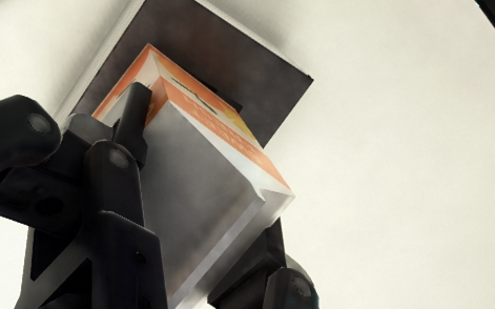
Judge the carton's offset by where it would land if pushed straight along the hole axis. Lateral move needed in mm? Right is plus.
1.9 mm
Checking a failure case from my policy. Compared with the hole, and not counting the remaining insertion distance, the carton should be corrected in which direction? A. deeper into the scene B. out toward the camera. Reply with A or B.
A
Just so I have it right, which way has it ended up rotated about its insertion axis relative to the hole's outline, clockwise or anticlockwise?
Clockwise
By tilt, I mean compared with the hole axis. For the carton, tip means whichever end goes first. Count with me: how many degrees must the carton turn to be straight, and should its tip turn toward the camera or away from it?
2 degrees, toward the camera.
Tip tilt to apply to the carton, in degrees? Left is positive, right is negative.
-2°
